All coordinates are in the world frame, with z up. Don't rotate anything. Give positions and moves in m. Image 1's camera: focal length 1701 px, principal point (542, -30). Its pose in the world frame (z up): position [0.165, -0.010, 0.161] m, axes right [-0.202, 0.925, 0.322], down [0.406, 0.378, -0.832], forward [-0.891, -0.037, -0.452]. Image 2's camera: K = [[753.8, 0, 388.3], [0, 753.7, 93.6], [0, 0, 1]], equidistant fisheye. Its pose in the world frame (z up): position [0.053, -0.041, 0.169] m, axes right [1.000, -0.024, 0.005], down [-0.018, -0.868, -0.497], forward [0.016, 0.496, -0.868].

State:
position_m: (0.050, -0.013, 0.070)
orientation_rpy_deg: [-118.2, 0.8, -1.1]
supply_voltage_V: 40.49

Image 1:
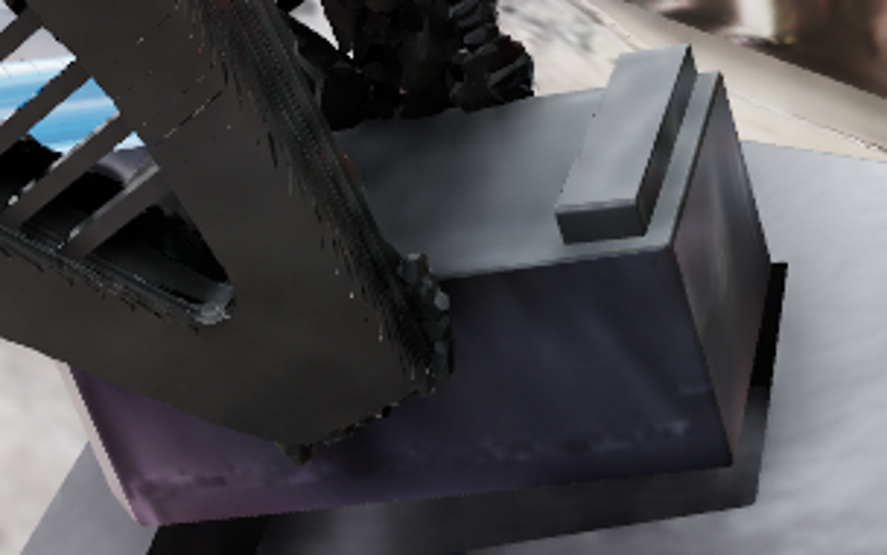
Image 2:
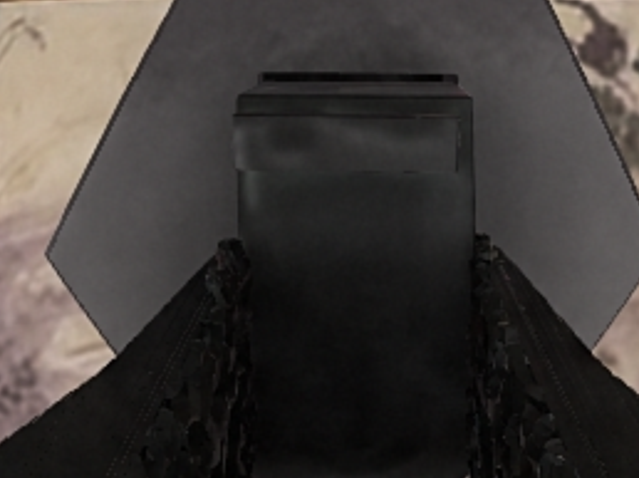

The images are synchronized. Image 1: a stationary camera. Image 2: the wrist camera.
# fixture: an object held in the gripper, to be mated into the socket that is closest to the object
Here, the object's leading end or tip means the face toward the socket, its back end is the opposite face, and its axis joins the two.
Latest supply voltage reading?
40.49 V
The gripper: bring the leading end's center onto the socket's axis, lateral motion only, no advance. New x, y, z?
(0.050, -0.013, 0.070)
